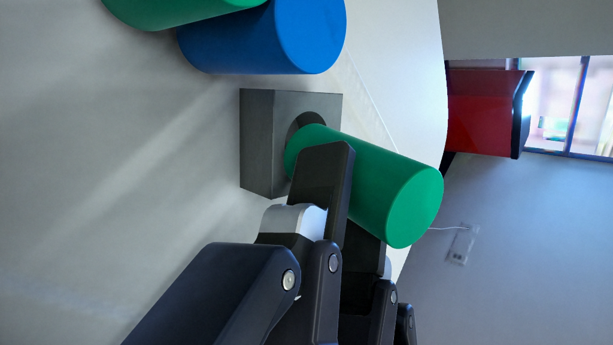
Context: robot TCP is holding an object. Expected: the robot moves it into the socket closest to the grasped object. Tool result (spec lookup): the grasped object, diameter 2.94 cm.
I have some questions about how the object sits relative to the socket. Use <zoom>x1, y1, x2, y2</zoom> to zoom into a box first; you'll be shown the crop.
<zoom>160, 20, 450, 310</zoom>
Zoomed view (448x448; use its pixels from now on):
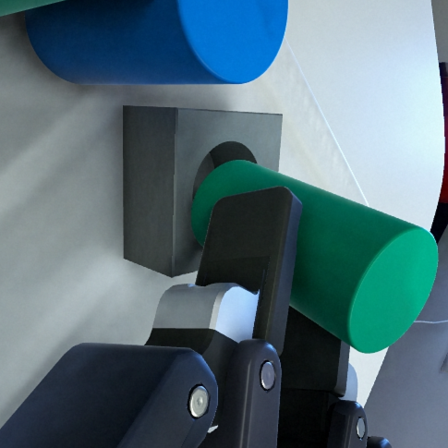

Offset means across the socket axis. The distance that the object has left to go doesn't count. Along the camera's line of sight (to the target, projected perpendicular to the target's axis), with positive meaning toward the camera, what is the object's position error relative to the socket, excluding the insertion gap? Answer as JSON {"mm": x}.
{"mm": 3.9}

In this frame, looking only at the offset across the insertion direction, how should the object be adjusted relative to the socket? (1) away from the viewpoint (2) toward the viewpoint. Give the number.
1

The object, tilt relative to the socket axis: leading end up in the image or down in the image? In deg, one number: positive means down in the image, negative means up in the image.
-10

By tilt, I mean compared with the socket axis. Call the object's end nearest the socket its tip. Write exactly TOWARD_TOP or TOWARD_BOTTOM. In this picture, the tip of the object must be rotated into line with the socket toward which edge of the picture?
TOWARD_BOTTOM

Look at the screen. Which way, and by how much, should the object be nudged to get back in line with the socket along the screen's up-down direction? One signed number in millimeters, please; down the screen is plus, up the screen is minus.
-4.8 mm

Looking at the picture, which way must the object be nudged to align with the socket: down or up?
Up

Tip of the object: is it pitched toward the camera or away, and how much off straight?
Away, 8°

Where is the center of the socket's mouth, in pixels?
[228, 190]

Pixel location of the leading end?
[231, 207]

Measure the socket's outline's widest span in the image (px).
98

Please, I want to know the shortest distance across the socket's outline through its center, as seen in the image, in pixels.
66

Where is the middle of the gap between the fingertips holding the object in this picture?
[288, 230]

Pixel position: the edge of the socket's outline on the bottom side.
[218, 238]

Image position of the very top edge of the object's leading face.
[246, 160]

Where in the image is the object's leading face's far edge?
[265, 215]

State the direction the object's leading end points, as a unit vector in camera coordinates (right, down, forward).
[-0.58, -0.35, 0.73]

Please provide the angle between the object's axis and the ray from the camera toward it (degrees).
42

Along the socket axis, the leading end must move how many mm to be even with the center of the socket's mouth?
6.0 mm

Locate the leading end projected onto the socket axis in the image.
[242, 193]

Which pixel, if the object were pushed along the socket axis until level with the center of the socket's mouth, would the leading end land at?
[217, 204]
